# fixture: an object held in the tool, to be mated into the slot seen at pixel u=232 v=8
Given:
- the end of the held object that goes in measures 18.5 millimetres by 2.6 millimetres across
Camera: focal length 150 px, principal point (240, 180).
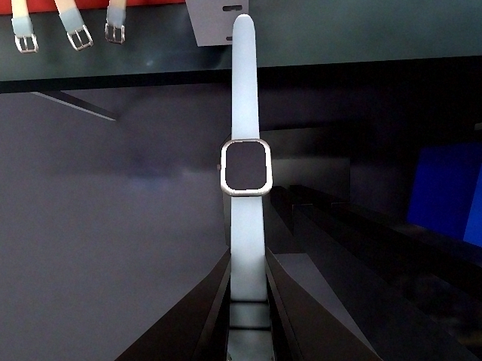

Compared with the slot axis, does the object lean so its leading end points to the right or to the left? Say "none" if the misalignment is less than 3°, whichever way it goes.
none

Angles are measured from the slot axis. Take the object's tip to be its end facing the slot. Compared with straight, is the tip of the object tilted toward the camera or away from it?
The tip is tilted 4° toward the camera.

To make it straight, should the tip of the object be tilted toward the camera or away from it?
The tip should be tilted 4° away from the camera.
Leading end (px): (243, 15)
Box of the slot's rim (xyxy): [222, 5, 242, 11]
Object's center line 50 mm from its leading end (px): (244, 55)
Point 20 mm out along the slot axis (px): (232, 20)
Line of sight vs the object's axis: 28°
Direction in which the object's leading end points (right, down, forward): [-0.01, -0.97, 0.25]
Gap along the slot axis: 13.0 mm
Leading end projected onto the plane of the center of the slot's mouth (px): (243, 7)
